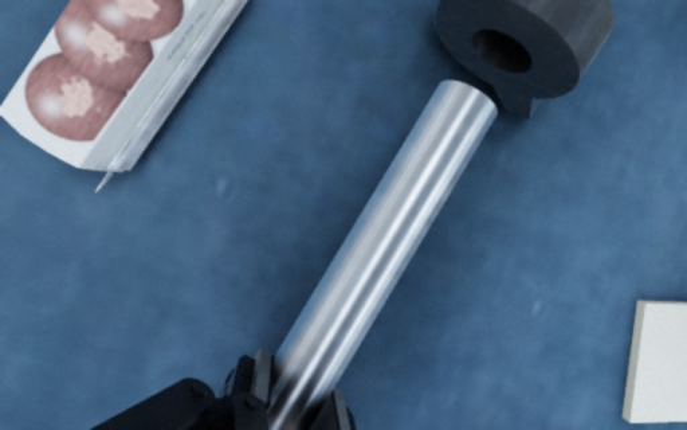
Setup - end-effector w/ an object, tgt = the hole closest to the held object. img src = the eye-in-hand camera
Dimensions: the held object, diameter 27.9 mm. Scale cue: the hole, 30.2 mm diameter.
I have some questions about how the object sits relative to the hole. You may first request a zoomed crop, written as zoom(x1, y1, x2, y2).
zoom(240, 0, 600, 360)
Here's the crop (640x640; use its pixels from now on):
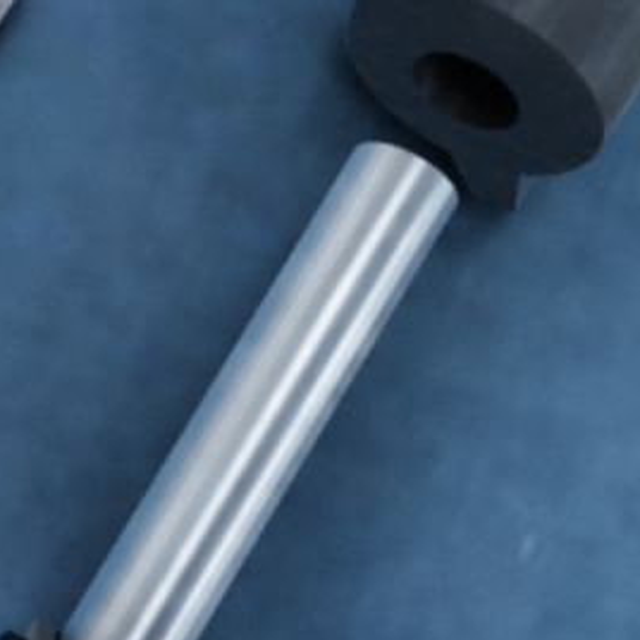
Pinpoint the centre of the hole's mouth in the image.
[464, 92]
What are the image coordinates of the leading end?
[405, 177]
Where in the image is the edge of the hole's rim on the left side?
[414, 62]
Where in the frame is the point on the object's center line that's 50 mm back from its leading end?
[299, 351]
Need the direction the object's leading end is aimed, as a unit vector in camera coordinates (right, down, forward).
[0.52, -0.85, 0.05]
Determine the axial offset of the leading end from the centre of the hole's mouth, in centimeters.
3.09 cm
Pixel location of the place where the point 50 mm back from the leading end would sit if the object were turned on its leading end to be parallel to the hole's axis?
[292, 348]
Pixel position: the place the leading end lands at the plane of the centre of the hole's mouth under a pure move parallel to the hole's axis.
[474, 71]
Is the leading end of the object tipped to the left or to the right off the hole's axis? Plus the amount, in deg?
Left, 2°
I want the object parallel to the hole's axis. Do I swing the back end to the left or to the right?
Left
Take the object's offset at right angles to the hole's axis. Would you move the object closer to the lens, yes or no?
No
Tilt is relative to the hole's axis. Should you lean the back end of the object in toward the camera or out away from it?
away
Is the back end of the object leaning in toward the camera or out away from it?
toward
